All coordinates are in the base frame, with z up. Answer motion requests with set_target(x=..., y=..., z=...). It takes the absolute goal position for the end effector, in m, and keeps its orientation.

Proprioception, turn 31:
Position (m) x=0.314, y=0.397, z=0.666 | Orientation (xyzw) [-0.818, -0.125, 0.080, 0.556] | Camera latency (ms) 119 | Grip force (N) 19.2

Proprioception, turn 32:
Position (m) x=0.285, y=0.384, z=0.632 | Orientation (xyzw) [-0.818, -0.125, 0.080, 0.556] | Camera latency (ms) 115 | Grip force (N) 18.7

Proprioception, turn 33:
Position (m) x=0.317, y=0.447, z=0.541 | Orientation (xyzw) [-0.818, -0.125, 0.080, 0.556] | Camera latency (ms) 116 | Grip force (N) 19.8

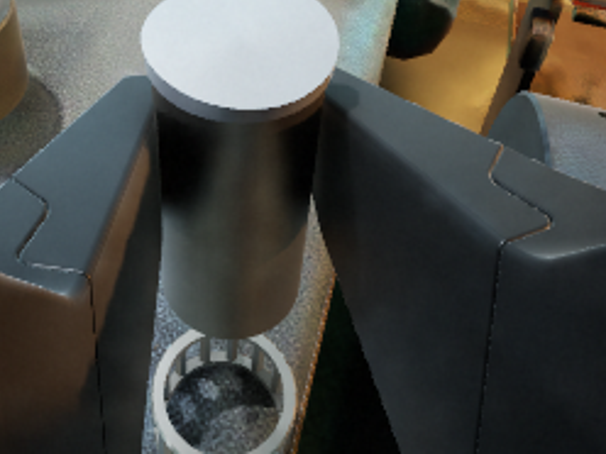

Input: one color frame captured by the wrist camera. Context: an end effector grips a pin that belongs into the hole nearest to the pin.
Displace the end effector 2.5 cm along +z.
set_target(x=0.317, y=0.447, z=0.566)
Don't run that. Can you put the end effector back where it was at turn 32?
set_target(x=0.285, y=0.384, z=0.632)
